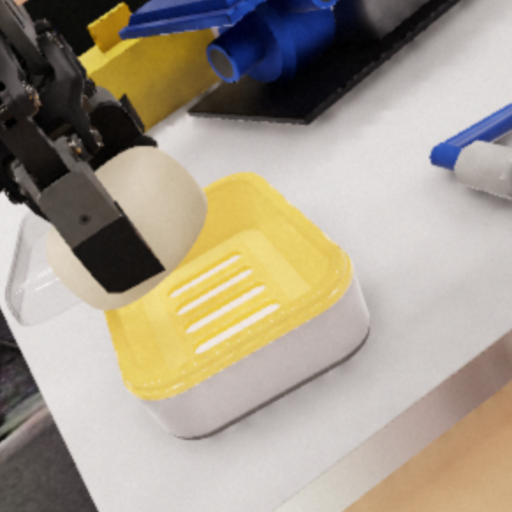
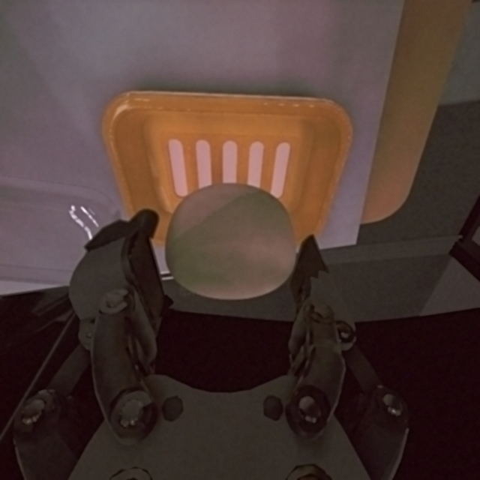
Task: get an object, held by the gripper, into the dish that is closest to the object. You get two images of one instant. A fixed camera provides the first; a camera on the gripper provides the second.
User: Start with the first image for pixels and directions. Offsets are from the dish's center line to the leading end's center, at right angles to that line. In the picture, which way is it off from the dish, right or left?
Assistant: left
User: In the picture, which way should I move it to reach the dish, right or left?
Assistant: right
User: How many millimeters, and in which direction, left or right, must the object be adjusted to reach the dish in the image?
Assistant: 14.8 mm, right
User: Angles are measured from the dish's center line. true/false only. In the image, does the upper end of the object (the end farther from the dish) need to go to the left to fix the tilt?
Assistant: false
